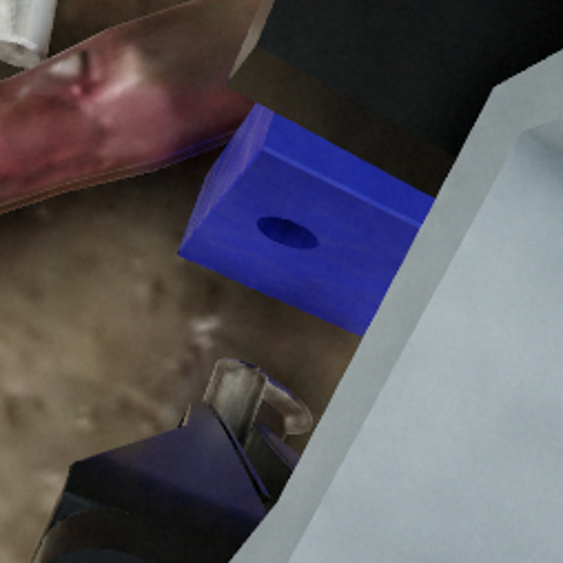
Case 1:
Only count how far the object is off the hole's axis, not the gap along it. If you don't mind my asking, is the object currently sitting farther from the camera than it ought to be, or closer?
farther
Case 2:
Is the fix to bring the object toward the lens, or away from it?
Toward the lens, 6.6 mm.
